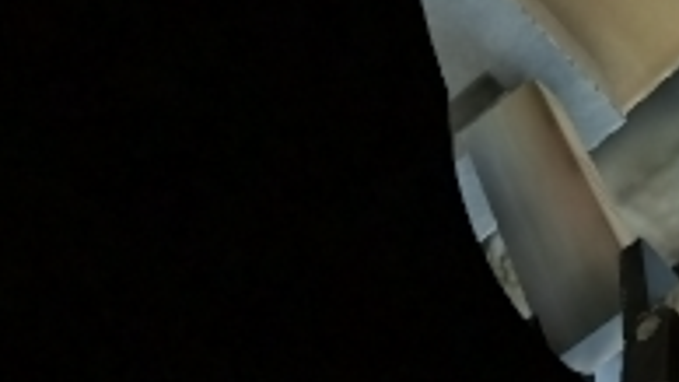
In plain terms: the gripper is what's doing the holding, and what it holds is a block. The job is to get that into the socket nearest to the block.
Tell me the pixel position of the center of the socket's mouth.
(469, 118)

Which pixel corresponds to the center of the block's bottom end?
(510, 116)

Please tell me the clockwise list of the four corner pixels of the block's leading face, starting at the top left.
(459, 132), (532, 75), (560, 100), (490, 155)

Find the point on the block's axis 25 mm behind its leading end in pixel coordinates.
(539, 178)

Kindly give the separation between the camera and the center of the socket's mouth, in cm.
24.9 cm

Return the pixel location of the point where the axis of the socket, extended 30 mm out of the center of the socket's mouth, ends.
(469, 164)

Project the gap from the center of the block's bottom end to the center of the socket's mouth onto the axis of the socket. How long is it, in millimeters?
Can't tell exactly at this size: roughly 0 to 17 mm. A closer look would help.

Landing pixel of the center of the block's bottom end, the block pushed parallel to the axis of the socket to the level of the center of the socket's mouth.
(510, 110)

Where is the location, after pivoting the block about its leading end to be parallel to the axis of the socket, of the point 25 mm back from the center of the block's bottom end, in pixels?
(515, 154)

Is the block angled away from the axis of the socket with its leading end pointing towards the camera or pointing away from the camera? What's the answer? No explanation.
towards

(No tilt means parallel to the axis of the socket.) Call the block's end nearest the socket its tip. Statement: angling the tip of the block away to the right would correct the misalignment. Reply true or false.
true

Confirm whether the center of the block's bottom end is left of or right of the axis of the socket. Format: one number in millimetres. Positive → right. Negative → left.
11.6

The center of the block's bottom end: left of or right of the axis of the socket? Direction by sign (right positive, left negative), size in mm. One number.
11.6

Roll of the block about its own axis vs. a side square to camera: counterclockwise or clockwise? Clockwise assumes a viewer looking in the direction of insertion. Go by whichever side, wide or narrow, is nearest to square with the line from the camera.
counterclockwise
